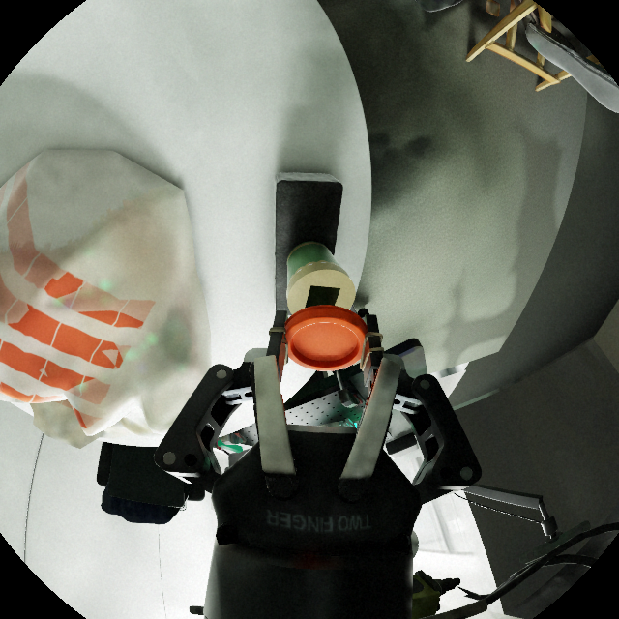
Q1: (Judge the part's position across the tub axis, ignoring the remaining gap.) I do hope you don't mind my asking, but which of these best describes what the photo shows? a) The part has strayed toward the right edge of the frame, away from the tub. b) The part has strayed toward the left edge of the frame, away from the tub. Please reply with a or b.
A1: b
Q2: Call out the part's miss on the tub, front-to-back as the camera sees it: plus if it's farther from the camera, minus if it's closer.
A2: +3.6 mm
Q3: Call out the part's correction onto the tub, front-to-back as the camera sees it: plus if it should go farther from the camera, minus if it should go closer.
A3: -3.6 mm
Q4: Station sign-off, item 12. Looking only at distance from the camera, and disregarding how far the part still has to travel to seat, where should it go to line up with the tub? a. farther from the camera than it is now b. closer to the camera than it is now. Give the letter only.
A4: b
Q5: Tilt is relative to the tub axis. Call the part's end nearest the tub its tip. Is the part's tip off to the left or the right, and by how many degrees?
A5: The right, 13°
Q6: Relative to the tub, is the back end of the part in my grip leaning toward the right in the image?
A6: No
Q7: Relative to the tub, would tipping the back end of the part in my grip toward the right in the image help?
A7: Yes
